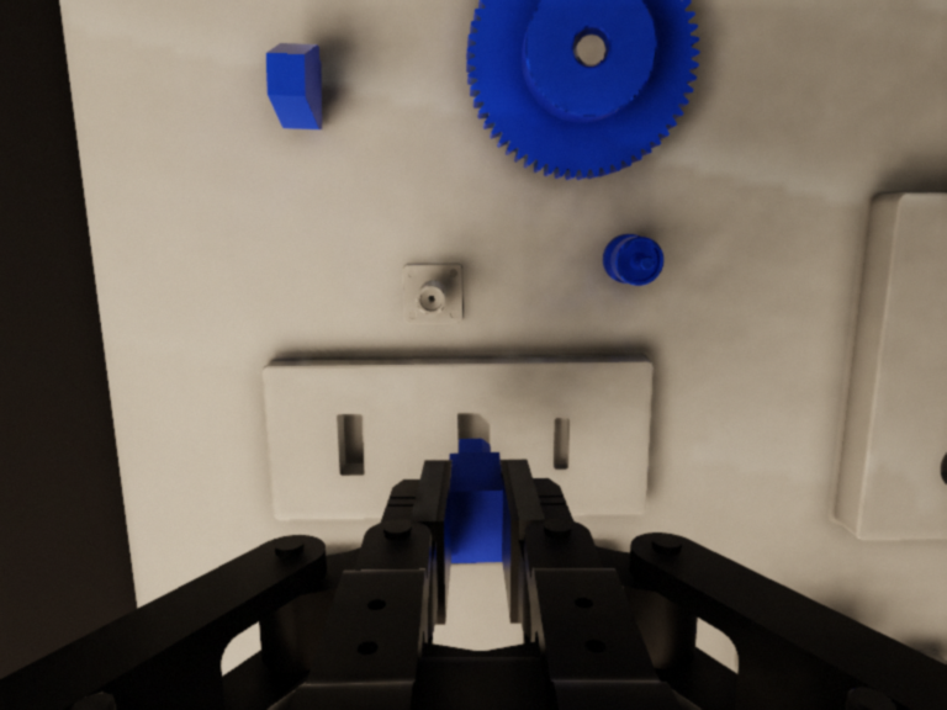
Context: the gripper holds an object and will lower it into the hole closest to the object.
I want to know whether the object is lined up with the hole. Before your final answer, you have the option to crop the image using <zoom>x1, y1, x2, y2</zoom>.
<zoom>370, 380, 570, 580</zoom>
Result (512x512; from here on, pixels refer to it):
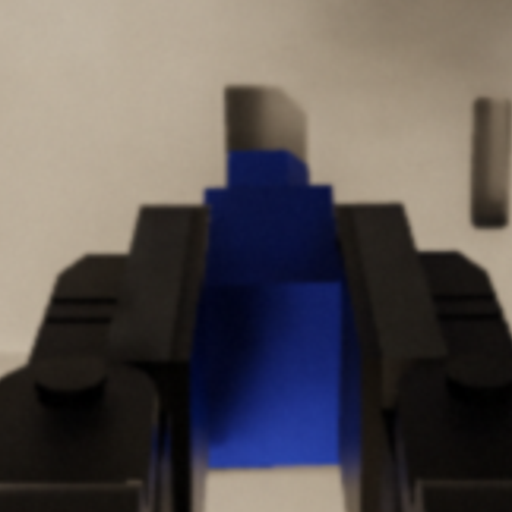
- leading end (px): [270, 216]
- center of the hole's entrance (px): [268, 160]
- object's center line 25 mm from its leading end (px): [272, 371]
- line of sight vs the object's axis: 34 degrees
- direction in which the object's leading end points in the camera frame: [-0.01, -0.42, 0.91]
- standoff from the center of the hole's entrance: 23 mm
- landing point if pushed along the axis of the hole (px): [265, 146]
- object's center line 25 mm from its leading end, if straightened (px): [276, 318]
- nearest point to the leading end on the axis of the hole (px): [273, 233]
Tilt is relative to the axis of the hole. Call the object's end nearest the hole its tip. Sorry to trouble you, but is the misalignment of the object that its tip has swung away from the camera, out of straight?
No
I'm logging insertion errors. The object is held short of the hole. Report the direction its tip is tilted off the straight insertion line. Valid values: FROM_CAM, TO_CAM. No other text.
TO_CAM
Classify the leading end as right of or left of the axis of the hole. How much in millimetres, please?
0 mm
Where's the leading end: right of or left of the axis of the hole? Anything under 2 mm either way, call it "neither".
neither
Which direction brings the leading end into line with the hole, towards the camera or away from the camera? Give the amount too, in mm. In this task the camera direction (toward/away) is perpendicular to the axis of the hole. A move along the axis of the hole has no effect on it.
away, 2 mm
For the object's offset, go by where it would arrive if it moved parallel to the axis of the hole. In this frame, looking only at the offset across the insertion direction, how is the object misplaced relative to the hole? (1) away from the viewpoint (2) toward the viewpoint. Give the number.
2
